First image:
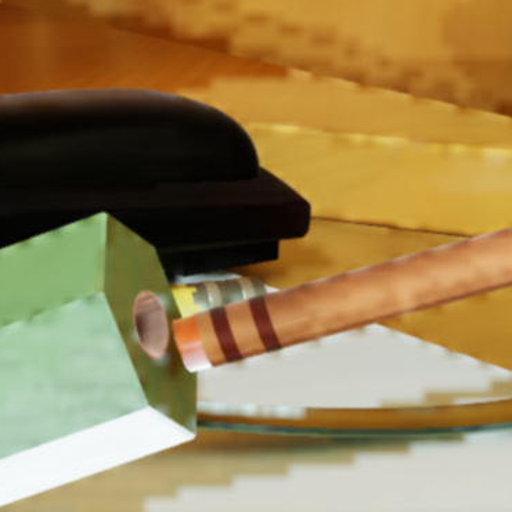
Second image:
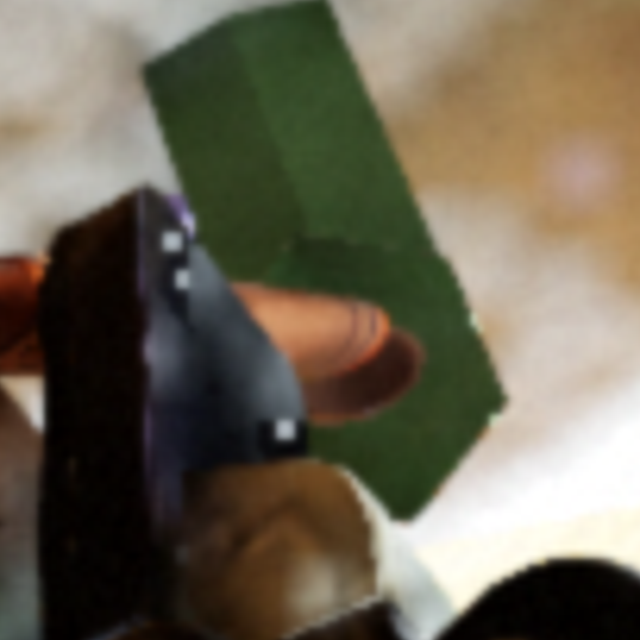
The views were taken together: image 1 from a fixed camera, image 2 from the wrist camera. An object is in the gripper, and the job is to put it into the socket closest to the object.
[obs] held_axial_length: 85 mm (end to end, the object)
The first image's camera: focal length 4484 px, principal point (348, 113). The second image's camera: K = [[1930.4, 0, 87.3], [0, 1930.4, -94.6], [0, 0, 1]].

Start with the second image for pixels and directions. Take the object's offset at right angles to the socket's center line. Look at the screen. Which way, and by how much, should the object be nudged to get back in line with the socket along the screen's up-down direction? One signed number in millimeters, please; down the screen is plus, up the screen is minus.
+3.5 mm

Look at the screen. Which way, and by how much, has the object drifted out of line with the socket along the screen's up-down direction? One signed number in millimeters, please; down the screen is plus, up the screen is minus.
-3.5 mm

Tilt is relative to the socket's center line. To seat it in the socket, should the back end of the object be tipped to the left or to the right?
right

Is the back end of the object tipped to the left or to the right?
left

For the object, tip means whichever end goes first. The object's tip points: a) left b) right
b

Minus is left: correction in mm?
1.7 mm
